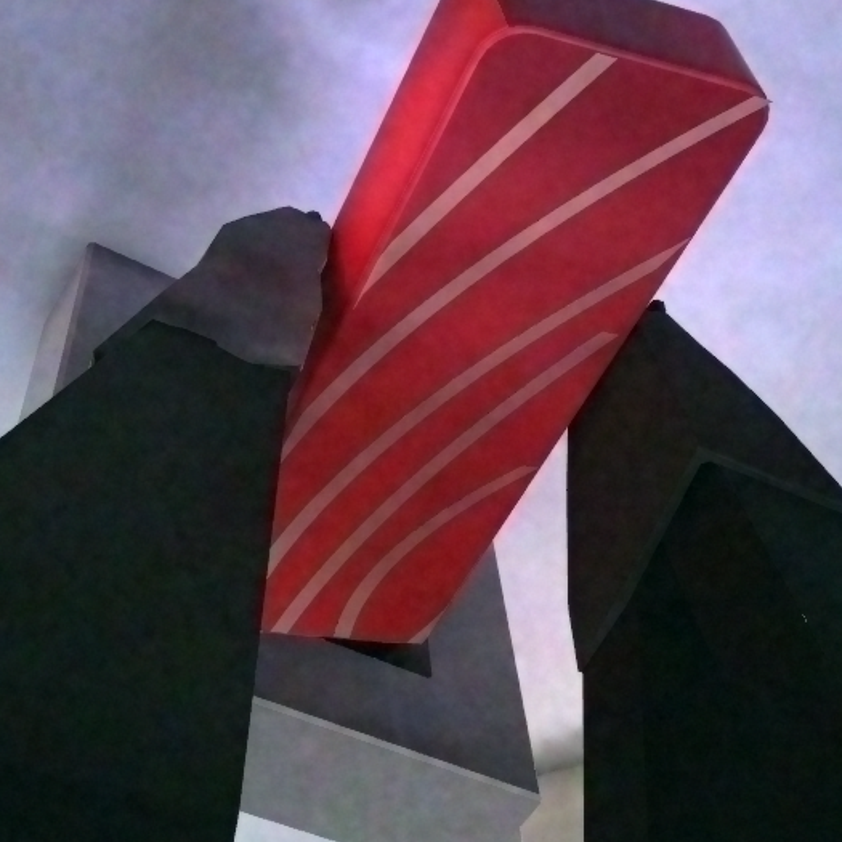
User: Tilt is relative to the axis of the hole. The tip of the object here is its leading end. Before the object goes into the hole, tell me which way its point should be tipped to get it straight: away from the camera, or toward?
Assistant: Toward

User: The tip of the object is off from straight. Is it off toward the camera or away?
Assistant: away

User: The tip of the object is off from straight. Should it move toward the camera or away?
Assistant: toward

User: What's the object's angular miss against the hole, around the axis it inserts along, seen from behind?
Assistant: 10 degrees counterclockwise

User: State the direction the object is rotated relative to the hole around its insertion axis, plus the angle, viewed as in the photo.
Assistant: counterclockwise, 10°

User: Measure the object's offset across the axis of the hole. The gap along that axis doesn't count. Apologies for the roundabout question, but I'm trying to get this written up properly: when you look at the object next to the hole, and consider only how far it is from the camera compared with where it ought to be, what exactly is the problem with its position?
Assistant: It's too close to the camera

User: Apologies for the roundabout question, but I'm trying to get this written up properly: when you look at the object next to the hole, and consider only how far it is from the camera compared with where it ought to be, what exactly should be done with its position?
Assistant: Move it farther from the camera

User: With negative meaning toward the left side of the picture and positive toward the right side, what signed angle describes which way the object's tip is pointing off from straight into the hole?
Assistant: +4°

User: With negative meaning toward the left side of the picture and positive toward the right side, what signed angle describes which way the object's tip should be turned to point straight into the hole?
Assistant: -4°

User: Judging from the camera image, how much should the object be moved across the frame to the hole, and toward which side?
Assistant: 2.3 mm toward the right

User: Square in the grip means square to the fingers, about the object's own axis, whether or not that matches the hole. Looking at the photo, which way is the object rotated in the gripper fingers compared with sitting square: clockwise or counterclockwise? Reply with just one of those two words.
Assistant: counterclockwise

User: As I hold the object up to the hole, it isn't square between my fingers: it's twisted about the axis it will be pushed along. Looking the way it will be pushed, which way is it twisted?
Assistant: Counterclockwise
